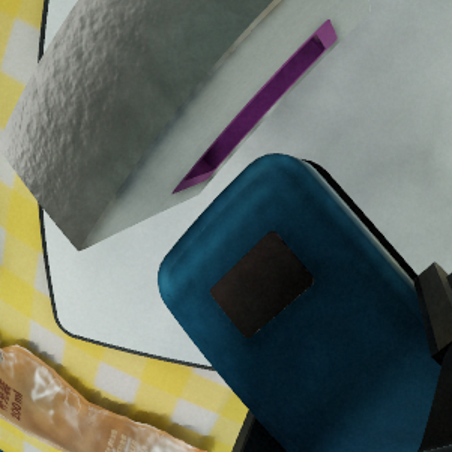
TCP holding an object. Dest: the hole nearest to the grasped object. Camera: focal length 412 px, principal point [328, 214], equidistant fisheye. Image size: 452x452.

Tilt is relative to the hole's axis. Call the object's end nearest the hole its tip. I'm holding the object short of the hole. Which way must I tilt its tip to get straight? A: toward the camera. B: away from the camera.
A
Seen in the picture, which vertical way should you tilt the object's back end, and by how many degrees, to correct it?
Up, 5°
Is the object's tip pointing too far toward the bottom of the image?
No
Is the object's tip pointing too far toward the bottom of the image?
No
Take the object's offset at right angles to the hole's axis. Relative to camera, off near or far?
Near
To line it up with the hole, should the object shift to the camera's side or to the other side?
the other side
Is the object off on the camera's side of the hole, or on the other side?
the camera's side
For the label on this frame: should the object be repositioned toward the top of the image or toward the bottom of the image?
Top
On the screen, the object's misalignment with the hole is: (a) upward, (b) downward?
(b) downward
